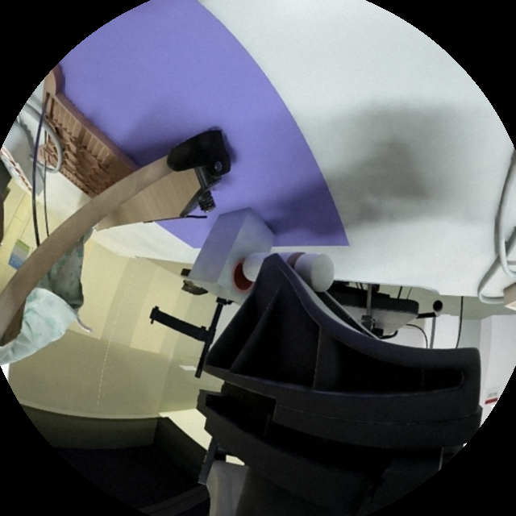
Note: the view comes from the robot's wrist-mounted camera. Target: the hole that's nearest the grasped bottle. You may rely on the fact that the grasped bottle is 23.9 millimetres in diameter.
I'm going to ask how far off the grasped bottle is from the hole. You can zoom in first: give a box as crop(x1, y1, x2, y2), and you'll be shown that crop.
crop(190, 150, 380, 340)
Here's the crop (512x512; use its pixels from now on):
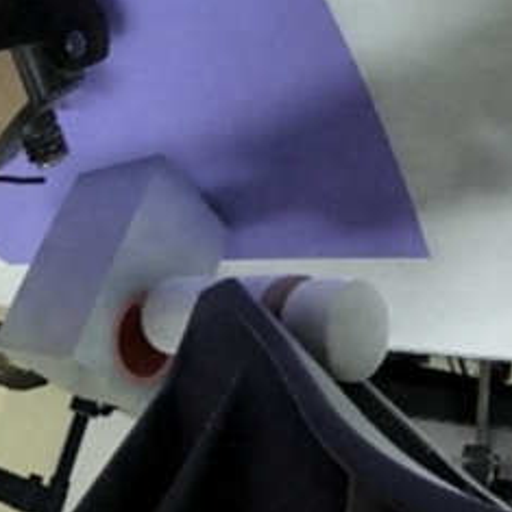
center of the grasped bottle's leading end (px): [170, 315]
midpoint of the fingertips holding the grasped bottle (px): [252, 305]
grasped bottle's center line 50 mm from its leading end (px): [272, 324]
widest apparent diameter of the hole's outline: 78 px
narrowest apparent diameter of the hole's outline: 54 px
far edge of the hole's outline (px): [172, 339]
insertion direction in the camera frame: [-0.77, 0.00, 0.64]
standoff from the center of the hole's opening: 0.43 cm
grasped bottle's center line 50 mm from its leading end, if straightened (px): [312, 320]
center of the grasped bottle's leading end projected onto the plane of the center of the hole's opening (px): [160, 315]

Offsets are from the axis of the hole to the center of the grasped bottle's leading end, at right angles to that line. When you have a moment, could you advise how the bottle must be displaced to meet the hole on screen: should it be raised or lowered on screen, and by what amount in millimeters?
Lowered, 7.7 mm

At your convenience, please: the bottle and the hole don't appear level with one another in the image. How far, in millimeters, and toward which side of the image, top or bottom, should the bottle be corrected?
Toward the bottom, 7.7 mm

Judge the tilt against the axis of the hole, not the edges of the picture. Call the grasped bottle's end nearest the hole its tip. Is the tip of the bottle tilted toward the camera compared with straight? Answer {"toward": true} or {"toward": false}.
{"toward": false}

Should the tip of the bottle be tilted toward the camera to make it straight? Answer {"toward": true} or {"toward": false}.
{"toward": true}

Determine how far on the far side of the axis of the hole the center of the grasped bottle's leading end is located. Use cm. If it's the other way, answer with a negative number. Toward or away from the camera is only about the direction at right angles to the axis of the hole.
+0.58

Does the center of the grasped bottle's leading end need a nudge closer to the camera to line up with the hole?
yes
